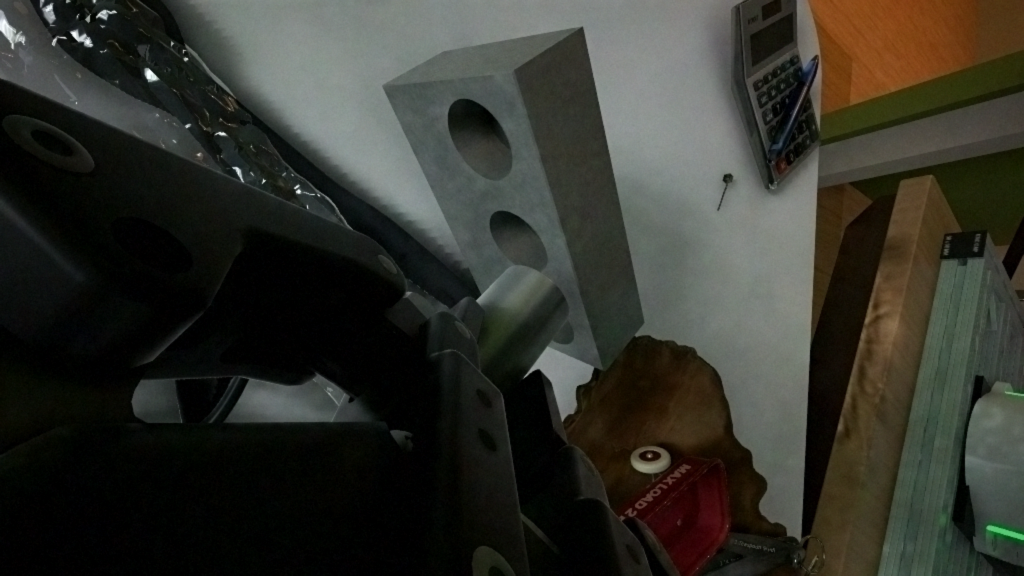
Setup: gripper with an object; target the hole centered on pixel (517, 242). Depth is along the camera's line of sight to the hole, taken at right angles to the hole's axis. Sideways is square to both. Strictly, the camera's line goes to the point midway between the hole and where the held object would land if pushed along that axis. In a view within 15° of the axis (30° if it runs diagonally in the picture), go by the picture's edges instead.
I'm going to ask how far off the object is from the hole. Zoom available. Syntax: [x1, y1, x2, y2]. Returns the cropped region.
[450, 170, 730, 450]
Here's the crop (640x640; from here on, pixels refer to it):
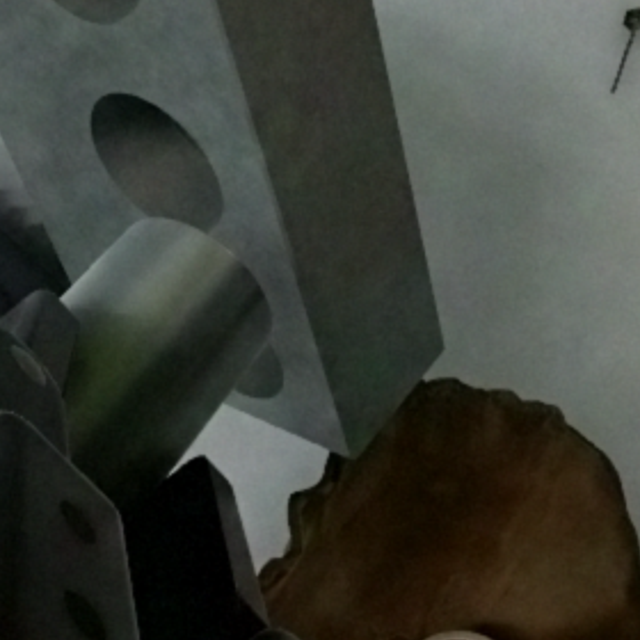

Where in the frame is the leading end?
[197, 285]

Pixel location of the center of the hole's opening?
[154, 166]

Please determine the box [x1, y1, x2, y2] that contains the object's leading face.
[125, 215, 274, 352]

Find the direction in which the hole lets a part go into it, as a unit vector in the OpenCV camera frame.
[0.65, -0.62, 0.44]

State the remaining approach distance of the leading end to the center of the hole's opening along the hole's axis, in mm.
18 mm

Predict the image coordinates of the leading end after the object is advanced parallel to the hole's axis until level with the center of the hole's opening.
[268, 215]

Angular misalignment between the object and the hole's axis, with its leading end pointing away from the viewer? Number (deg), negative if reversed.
4

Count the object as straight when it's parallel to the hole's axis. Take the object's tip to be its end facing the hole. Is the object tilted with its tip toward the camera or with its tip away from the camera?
It's tilted 4° with its tip away from the camera.

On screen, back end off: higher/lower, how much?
Lower, 3°

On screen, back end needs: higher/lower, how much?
Higher, 3°

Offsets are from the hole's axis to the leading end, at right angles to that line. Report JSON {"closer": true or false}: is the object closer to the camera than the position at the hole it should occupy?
{"closer": true}

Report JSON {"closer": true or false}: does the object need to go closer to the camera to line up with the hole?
{"closer": false}
